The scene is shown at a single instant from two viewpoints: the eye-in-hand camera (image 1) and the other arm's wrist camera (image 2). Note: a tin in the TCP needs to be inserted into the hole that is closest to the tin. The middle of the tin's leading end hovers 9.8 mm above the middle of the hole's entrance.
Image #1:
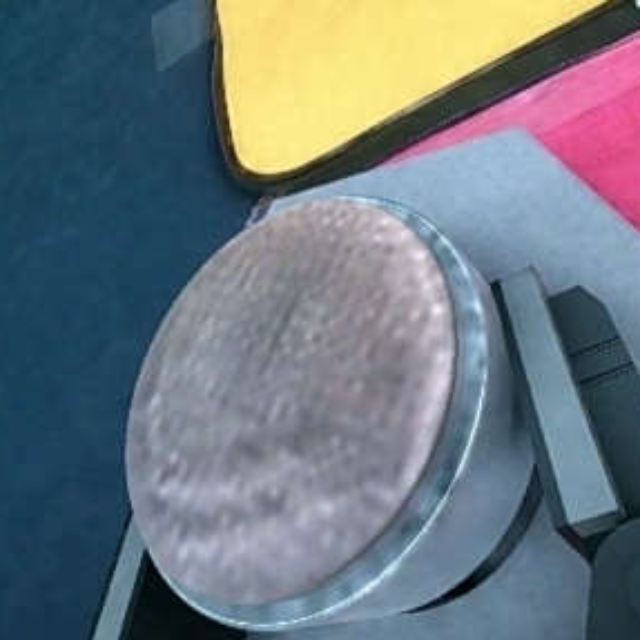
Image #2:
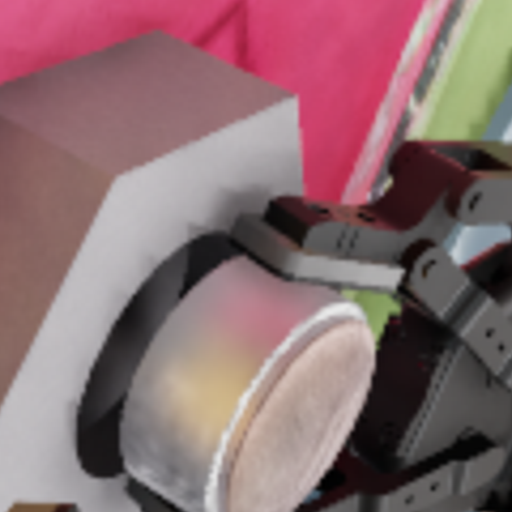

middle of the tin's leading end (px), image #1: (375, 410)
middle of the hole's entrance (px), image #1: (389, 413)
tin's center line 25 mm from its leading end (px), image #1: (286, 371)
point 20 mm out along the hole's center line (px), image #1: (331, 397)
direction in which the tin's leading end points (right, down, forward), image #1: [0.43, 0.47, 0.77]
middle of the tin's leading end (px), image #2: (205, 368)
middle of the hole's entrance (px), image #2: (164, 357)
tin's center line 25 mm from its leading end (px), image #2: (294, 422)
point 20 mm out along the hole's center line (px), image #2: (236, 399)
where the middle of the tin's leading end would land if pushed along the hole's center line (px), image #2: (171, 348)
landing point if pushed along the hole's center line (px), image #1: (400, 417)
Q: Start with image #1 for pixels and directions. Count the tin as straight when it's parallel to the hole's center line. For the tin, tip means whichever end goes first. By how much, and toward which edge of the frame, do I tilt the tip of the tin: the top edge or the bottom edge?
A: 4.2° toward the top edge
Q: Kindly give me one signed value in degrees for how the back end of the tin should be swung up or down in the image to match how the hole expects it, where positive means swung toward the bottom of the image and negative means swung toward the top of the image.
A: +4.2°
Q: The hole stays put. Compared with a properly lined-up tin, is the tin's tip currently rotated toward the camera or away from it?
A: The tip is rotated 2.1° toward the camera.
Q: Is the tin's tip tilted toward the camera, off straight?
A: Yes.
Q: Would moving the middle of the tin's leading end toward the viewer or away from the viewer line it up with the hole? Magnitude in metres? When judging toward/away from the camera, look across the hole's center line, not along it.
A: away, 0.0027 m
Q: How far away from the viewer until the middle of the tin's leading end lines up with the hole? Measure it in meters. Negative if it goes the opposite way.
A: 0.0027
